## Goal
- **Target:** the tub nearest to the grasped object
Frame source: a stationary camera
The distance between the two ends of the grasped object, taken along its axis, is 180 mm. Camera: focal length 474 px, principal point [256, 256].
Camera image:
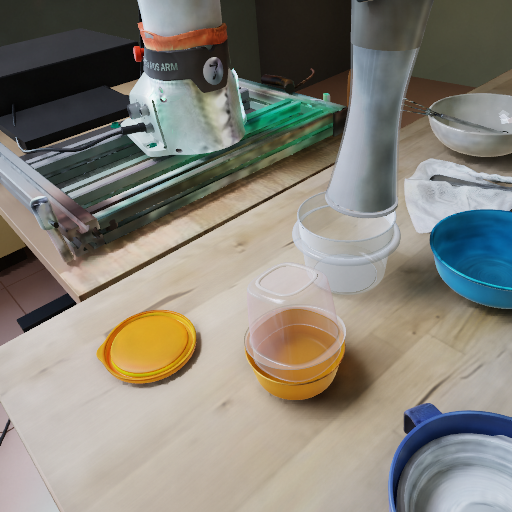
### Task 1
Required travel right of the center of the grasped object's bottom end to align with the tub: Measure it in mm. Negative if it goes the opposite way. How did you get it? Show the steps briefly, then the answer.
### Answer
Bottom at [361, 200], tub at [346, 213]
Gap along the axis ≈ 11.1 mm
Pushed straight in, it lands at [360, 211]
Its miss has a component of 14.4 px right
Scale that way ≈ 1.16 px/mm
Offset = 14.4 / 1.16 = 12.4 mm
So: -12.4
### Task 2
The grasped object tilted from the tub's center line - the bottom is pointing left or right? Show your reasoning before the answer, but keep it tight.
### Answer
Bottom at [361, 200]
50 mm back along its center line: [369, 145]
If it were straight, that would be at [363, 146]
The difference has a component of 5.7 px right
At about 1.27 px/mm, that's 5.7 / 1.27 = 4.5 mm
Its top leans asin(4.5 / 50) = 5° that way, so its bottom points left
So: left
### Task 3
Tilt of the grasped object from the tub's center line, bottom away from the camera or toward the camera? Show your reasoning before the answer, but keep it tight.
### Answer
If it were straight, the grasped object would be seen about 60° from end-on
It's seen about 62° from end-on
Its top leans 62 - 60 = 2° away from the camera, so its bottom points toward the camera
So: toward
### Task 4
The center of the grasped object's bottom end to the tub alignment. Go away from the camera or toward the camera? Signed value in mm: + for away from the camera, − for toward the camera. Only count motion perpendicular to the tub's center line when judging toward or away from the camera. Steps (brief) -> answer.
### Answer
Bottom at [361, 200], tub at [346, 213]
Gap along the axis ≈ 11.1 mm
Pushed straight in, it lands at [360, 211]
Its miss has a component of 2.4 px away from the camera
Scale that way ≈ 0.6 px/mm
Offset = 2.4 / 0.6 = 4.0 mm
So: -4.0
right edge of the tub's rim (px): [395, 214]
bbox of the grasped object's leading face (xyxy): [325, 183, 397, 218]
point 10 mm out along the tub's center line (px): [346, 203]
